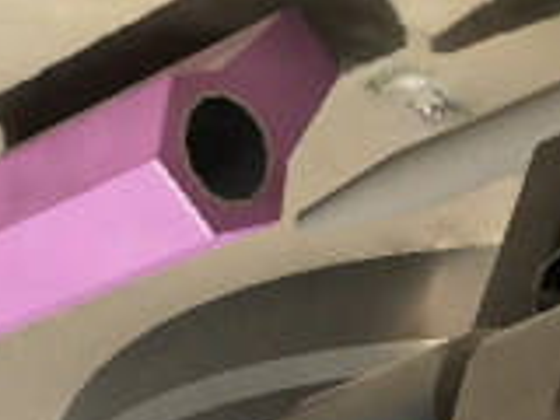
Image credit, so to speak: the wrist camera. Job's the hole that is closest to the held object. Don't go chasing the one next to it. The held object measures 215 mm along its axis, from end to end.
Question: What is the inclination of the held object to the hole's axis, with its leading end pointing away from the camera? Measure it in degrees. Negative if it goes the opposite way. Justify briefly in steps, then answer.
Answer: Leading end at (303, 224)
20 mm back along its center line: (452, 162)
If it were straight, that would be at (457, 162)
The difference has a component of 5.2 px towards the camera
At about 6.95 px/mm, that's 5.2 / 6.95 = 0.7 mm
Its back end leans asin(0.7 / 20) = 2° that way, so its leading end points away from the camera
Final answer: 2
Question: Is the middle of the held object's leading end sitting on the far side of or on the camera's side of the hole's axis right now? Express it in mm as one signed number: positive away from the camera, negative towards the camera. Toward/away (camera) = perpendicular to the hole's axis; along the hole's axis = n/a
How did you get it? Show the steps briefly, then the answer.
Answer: Leading end at (303, 224), hole at (227, 147)
Gap along the axis ≈ 0.9 mm
Pushed straight in, it lands at (297, 227)
Its miss has a component of 36.8 px away from the camera
Scale that way ≈ 7.46 px/mm
Offset = 36.8 / 7.46 = 4.9 mm
Final answer: 4.9
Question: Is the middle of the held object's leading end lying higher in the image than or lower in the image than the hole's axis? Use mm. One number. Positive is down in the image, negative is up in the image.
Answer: 9.4
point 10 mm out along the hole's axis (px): (299, 114)
